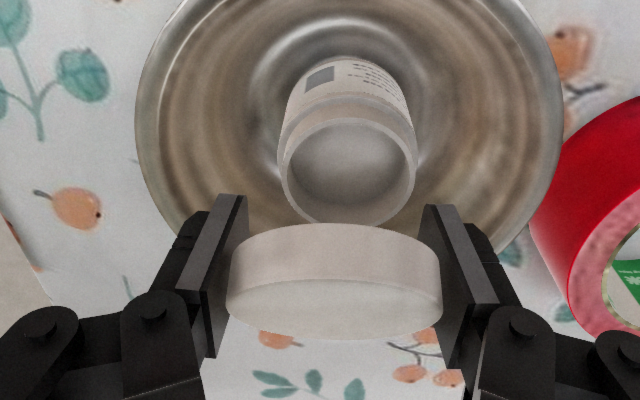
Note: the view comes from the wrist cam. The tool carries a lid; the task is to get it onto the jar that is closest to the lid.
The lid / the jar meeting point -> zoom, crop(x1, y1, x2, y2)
crop(160, 50, 510, 400)
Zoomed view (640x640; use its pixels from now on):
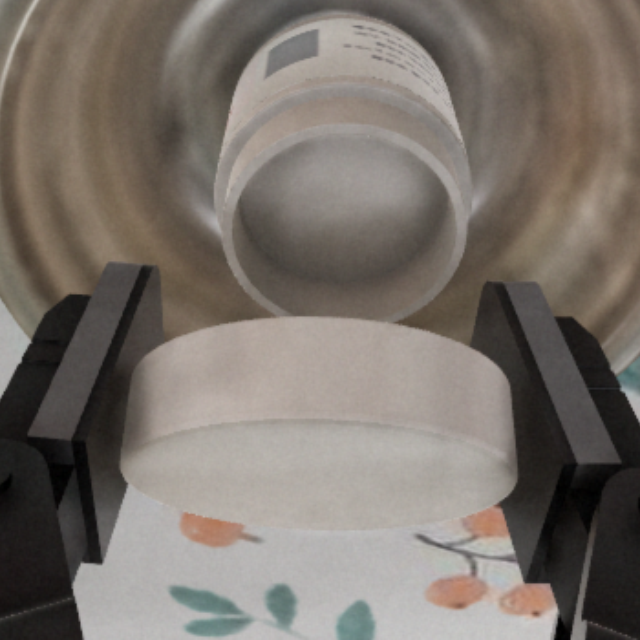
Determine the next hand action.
Tilt the lid's tail end 26° toward the viewer, pivoting on its leading end. Shift the lid 4.0 mm to the right. Then guide it straight on.
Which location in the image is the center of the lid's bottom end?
[318, 398]
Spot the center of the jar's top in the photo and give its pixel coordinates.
[343, 236]
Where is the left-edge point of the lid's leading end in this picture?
[134, 394]
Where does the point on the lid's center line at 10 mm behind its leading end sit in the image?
[317, 470]
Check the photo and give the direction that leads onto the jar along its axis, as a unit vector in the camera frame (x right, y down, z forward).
[0.03, -0.57, 0.82]
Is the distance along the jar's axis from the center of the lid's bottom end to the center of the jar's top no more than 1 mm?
No
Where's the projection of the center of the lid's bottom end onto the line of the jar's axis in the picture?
[348, 395]
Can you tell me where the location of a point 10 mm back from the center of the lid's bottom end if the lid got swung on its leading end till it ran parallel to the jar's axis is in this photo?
[318, 452]
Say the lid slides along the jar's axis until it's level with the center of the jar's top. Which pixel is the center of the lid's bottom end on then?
[320, 239]
